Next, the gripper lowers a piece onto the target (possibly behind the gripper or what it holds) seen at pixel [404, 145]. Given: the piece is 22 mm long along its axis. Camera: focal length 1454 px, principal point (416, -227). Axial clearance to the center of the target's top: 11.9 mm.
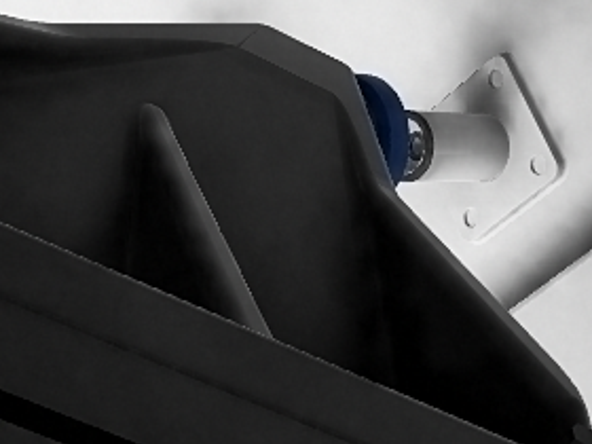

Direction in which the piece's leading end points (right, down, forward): [0.66, 0.21, 0.72]
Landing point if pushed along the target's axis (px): (433, 142)
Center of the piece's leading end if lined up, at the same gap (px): (334, 144)
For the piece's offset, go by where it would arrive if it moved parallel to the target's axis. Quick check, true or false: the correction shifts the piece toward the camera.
False
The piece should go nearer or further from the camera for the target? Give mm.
Further, 4.6 mm.
